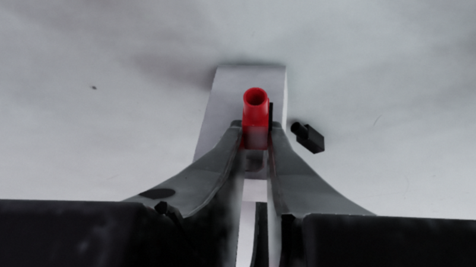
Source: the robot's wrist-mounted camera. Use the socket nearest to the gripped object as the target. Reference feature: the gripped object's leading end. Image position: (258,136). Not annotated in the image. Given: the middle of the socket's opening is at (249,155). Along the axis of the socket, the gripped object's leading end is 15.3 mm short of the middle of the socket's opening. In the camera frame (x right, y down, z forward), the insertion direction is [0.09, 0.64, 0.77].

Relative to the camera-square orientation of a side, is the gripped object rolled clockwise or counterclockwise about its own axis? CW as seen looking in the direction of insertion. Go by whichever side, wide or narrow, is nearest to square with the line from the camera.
clockwise

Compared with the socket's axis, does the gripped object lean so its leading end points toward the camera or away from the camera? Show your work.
Leading end at (258,136)
30 mm back along its center line: (257,101)
If it were straight, that would be at (250,97)
The difference has a component of 5.5 px toward the camera
At about 2.06 px/mm, that's 5.5 / 2.06 = 2.7 mm
Its back end leans asin(2.7 / 30) = 5° that way, so its leading end points away from the camera
Answer: away

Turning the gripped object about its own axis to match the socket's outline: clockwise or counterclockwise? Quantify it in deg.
clockwise, 3°

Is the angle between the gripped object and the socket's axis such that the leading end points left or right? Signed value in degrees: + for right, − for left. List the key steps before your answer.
Leading end at (258,136)
30 mm back along its center line: (257,101)
If it were straight, that would be at (250,97)
The difference has a component of 5.8 px right
At about 2.6 px/mm, that's 5.8 / 2.6 = 2.2 mm
Its back end leans asin(2.2 / 30) = 4° that way, so its leading end points left
Answer: -4

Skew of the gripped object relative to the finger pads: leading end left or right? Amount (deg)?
0°

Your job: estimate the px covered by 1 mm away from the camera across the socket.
1.8

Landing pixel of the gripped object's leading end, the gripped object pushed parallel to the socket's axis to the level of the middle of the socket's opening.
(261,151)

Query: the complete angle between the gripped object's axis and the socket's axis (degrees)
7°
